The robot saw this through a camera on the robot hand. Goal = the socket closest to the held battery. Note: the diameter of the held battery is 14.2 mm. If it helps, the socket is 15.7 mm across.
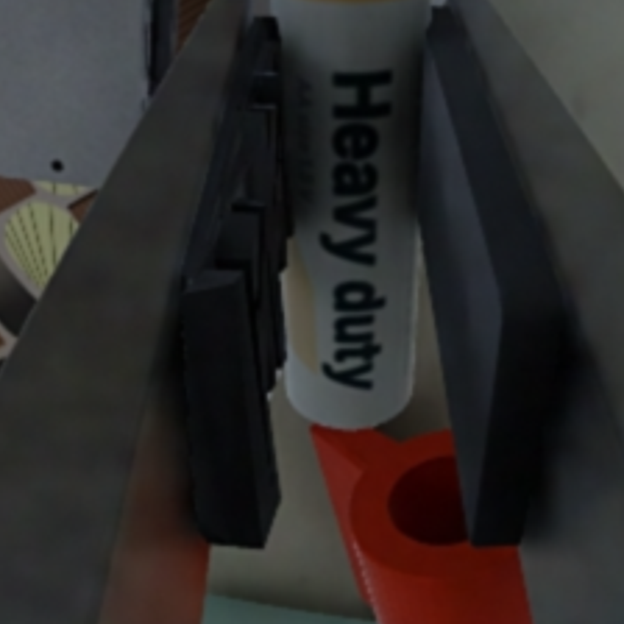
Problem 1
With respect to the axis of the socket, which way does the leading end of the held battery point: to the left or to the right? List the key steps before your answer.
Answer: Leading end at x=349, y=391
30 mm back along its center line: x=350, y=156
If it were straight, that would be at x=293, y=158
The difference has a component of 56.3 px to the right
At about 10.44 px/mm, that's 56.3 / 10.44 = 5.4 mm
Its back end leans asin(5.4 / 30) = 10° that way, so its leading end points to the left
Final answer: Left
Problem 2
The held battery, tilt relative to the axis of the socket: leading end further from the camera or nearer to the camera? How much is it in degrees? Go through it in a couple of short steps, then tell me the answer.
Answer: If it were straight, the held battery would be seen about 49° from end-on
It's seen about 48° from end-on
Its back end leans 49 - 48 = 1° nearer to the camera, so its leading end points further from the camera
Final answer: 1° further
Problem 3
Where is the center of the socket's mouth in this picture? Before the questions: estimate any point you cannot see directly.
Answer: x=447, y=498
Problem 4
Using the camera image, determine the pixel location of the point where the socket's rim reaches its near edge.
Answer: x=459, y=543
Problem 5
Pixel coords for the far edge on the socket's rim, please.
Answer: x=437, y=457
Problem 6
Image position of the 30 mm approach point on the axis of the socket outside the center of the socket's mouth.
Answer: x=416, y=320
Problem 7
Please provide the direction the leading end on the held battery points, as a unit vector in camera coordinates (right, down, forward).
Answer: [-0.01, 0.91, 0.42]
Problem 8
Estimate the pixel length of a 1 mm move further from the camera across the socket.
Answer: 5.7
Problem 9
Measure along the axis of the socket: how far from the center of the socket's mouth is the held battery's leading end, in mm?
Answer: 22.5 mm
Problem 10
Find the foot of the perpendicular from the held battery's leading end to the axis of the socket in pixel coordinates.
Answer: x=425, y=371
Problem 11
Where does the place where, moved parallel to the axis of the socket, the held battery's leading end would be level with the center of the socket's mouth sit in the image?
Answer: x=380, y=516
